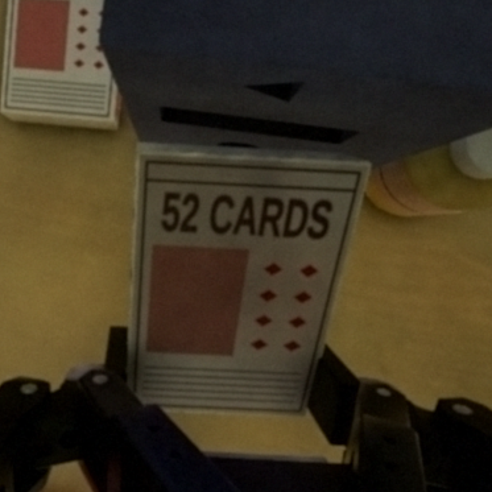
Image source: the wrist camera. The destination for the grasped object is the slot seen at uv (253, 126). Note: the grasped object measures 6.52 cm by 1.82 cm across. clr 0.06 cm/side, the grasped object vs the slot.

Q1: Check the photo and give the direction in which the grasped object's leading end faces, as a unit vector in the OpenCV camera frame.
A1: [0.05, -0.91, -0.40]
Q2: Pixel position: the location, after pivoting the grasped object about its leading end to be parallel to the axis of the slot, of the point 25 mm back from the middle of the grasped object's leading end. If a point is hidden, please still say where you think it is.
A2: (234, 236)
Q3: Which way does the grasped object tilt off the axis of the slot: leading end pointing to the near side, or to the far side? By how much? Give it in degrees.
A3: 19 degrees to the near side
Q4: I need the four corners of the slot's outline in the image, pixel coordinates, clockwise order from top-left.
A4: (158, 106), (361, 131), (339, 144), (161, 121)
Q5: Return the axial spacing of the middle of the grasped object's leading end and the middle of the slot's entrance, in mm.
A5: 14.6
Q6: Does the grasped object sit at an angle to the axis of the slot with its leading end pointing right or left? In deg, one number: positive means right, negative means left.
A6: -1
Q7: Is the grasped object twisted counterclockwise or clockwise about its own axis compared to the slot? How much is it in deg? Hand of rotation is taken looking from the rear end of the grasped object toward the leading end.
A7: 6 degrees clockwise
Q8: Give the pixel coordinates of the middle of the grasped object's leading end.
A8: (248, 151)
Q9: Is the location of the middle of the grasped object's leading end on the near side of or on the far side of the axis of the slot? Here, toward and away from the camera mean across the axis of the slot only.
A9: near side
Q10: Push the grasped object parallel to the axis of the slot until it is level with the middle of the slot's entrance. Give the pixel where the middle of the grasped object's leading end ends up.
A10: (256, 100)
